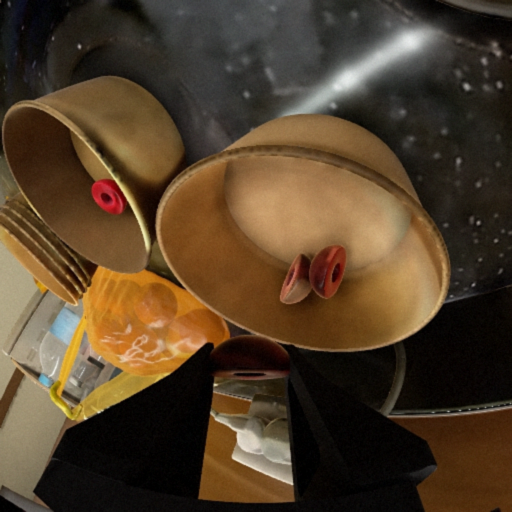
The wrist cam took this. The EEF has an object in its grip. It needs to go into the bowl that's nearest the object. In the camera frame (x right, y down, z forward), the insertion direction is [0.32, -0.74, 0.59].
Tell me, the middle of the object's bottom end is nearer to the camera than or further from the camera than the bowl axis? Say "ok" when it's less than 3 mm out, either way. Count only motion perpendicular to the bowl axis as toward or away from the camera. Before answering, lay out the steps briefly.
Leading end at x=249, y=336, bowl at x=290, y=291
Gap along the axis ≈ 26.7 mm
Pushed straight in, it lands at x=268, y=286
Its miss has a component of 1.7 px further from the camera
Scale that way ≈ 1.11 px/mm
Offset = 1.7 / 1.11 = 1.5 mm
So: ok
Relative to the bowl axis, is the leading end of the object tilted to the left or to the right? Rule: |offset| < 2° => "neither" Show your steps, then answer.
Leading end at x=249, y=336
10 mm back along its center line: x=249, y=359
If it were straight, that would be at x=241, y=358
The difference has a component of 8.3 px to the right
At about 2.45 px/mm, that's 8.3 / 2.45 = 3.4 mm
Its rear end leans asin(3.4 / 10) = 20° that way, so its leading end points to the left
So: left
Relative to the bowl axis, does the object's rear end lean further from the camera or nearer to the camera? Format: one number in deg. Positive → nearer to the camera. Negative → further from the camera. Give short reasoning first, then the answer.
If it were straight, the object would be seen about 71° from end-on
It's seen about 74° from end-on
Its rear end leans 74 - 71 = 3° further from the camera, so its leading end points nearer to the camera
So: -3
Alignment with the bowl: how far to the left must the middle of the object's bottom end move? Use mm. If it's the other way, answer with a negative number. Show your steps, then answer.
Leading end at x=249, y=336, bowl at x=290, y=291
Gap along the axis ≈ 26.7 mm
Pushed straight in, it lands at x=268, y=286
Its miss has a component of 22.6 px to the left
Scale that way ≈ 2.14 px/mm
Offset = 22.6 / 2.14 = 10.6 mm
So: -10.6
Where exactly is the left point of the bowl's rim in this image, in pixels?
x=162, y=247
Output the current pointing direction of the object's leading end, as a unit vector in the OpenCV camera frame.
[-0.01, -0.84, 0.55]
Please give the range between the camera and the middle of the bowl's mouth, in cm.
12.2 cm
